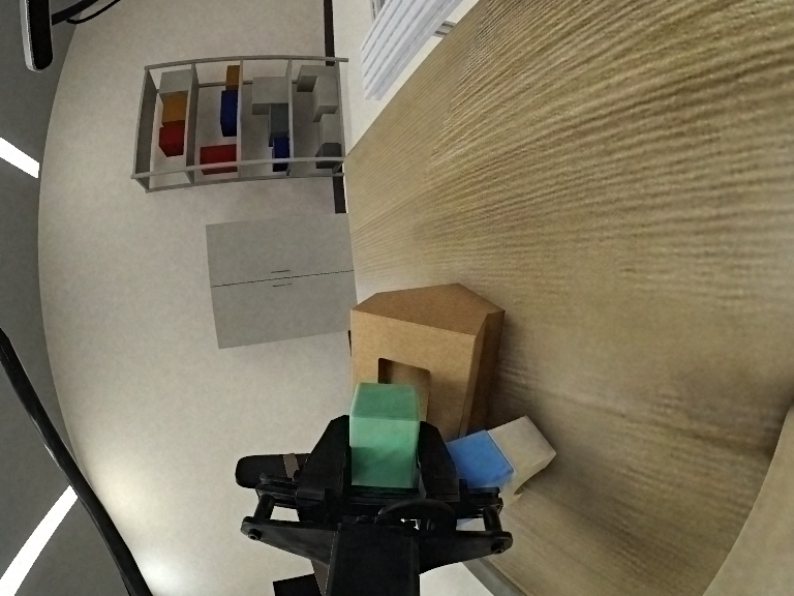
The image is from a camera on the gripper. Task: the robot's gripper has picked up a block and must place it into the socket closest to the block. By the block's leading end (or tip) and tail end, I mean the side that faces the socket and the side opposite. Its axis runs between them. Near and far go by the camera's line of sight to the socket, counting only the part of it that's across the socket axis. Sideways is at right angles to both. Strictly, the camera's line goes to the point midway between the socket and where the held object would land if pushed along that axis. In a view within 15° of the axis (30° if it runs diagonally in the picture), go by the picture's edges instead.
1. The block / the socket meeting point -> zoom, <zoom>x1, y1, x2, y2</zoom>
<zoom>240, 320, 460, 540</zoom>
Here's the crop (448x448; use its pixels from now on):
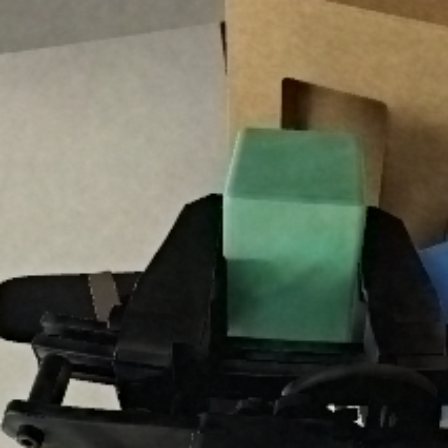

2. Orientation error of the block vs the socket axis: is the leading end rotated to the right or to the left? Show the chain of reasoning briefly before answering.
Leading end at (295, 225)
20 mm back along its center line: (291, 276)
If it were straight, that would be at (259, 274)
The difference has a component of 27.1 px to the right
At about 4.27 px/mm, that's 27.1 / 4.27 = 6.3 mm
Its tail end leans asin(6.3 / 20) = 18° that way, so its leading end points to the left
Answer: left

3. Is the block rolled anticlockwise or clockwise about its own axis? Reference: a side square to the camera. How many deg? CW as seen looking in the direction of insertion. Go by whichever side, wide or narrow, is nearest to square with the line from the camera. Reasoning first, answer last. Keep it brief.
Across its leading end, its midline runs from (237, 221) to (353, 228)
Square to the camera, that would run from (237, 220) to (353, 229)
So it's rolled about 1° anticlockwise
Answer: 1° anticlockwise

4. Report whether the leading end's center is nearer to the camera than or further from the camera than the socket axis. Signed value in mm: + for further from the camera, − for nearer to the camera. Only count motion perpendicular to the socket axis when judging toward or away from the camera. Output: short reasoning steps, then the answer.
Leading end at (295, 225), socket at (328, 179)
Gap along the axis ≈ 21.6 mm
Pushed straight in, it lands at (328, 179)
Its miss has a component of 0.2 px nearer to the camera
Scale that way ≈ 2.62 px/mm
Offset = 0.2 / 2.62 = 0.1 mm
Answer: -0.1

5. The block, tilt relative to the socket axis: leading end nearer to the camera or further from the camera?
further

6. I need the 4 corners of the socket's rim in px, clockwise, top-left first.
(281, 75), (389, 103), (371, 269), (278, 239)

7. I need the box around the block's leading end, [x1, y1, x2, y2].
[238, 123, 363, 308]

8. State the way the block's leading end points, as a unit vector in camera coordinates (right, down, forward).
[0.02, -0.28, 0.96]
